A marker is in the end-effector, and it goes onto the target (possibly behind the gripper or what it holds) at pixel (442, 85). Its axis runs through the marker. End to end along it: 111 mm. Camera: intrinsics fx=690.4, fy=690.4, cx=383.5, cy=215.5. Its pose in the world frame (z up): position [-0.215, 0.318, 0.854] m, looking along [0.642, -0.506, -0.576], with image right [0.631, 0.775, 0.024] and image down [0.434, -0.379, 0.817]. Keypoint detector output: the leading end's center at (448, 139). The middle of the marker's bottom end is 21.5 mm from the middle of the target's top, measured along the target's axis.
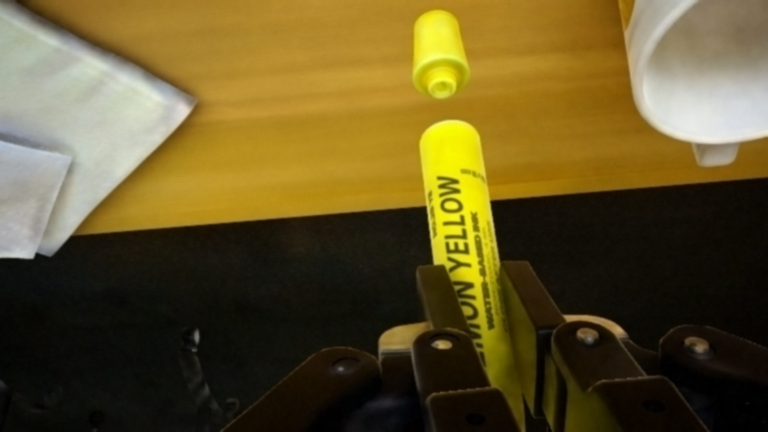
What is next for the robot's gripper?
Shift the marker 1.6 mm towards the camera. Then slide it straight on.
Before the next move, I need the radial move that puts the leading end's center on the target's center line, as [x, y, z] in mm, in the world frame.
[-1.6, 0.5, 0.0]
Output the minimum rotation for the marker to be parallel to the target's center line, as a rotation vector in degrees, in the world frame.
[2, -1, 0]
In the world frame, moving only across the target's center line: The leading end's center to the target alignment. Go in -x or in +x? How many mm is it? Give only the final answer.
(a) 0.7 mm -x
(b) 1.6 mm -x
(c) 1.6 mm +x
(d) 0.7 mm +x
b
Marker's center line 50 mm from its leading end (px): (469, 281)
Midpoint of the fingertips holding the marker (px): (470, 299)
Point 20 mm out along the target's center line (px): (446, 132)
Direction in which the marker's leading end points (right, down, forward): [-0.05, -0.81, 0.58]
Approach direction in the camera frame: [-0.02, -0.82, 0.58]
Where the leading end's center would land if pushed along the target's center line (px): (443, 89)
